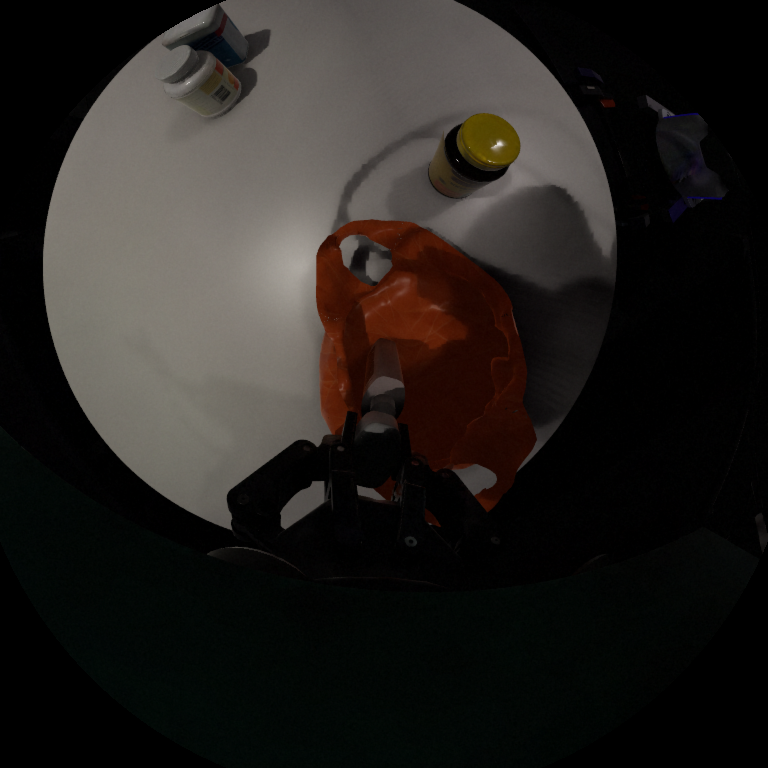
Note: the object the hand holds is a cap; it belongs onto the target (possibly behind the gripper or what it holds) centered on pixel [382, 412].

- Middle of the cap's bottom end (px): (373, 443)
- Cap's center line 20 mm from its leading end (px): (374, 457)
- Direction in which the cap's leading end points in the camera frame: [-0.07, -0.25, 0.96]
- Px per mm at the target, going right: 1.4
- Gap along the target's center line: 21.0 mm
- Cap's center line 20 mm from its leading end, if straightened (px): (372, 462)
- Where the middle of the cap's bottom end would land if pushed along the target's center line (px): (373, 425)
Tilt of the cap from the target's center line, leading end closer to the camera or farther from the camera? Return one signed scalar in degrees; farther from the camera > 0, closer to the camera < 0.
11
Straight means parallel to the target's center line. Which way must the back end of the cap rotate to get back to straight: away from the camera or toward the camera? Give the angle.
Away from the camera, 11°
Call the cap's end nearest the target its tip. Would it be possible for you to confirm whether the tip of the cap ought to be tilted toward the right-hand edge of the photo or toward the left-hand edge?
It ought to be tilted toward the right-hand edge.
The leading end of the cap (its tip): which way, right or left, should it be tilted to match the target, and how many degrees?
Right, 3°
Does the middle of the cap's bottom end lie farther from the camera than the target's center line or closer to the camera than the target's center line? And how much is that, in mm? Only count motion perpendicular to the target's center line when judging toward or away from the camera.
Farther, 10.8 mm
